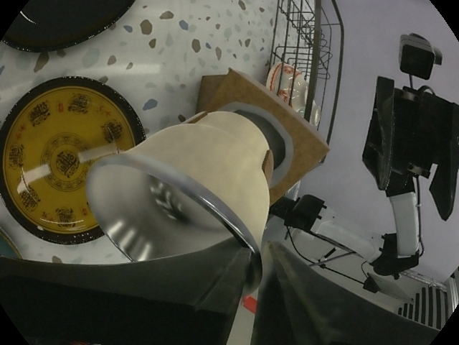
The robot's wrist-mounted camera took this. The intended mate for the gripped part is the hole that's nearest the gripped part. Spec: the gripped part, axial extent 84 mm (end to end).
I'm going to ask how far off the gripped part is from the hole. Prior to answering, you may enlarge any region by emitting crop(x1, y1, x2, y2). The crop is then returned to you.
crop(80, 70, 350, 340)
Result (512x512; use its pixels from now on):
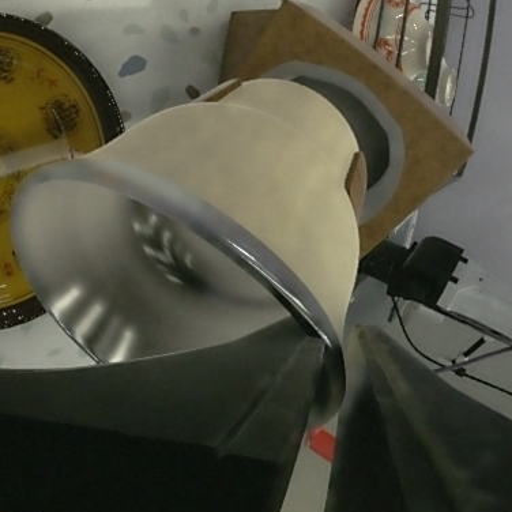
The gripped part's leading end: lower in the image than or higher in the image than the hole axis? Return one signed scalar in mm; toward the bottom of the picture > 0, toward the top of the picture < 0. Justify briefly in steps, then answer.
Leading end at [275, 162], hole at [311, 152]
Gap along the axis ≈ 30.9 mm
Pushed straight in, it lands at [301, 140]
Its miss has a component of 10.0 px toward the top of the picture
Scale that way ≈ 2.11 px/mm
Offset = 10.0 / 2.11 = 4.7 mm
=> -4.7
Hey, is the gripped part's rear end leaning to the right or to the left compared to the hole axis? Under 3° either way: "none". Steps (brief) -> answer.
Leading end at [275, 162]
50 mm back along its center line: [215, 244]
If it were straight, that would be at [199, 224]
The difference has a component of 13.5 px to the right
At about 3.33 px/mm, that's 13.5 / 3.33 = 4.1 mm
Its rear end leans asin(4.1 / 50) = 5° that way, so its leading end points to the left
=> right
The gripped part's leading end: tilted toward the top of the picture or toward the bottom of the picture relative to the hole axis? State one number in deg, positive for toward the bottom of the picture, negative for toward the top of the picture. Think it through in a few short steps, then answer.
Leading end at [275, 162]
50 mm back along its center line: [215, 244]
If it were straight, that would be at [199, 224]
The difference has a component of 17.6 px toward the bottom of the picture
At about 3.33 px/mm, that's 17.6 / 3.33 = 5.3 mm
Its rear end leans asin(5.3 / 50) = 6° that way, so its leading end points toward the top of the picture
=> -6
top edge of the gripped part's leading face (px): [271, 77]
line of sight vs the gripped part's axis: 31°
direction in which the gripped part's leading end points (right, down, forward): [0.29, -0.50, 0.82]
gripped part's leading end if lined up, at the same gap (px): [287, 175]
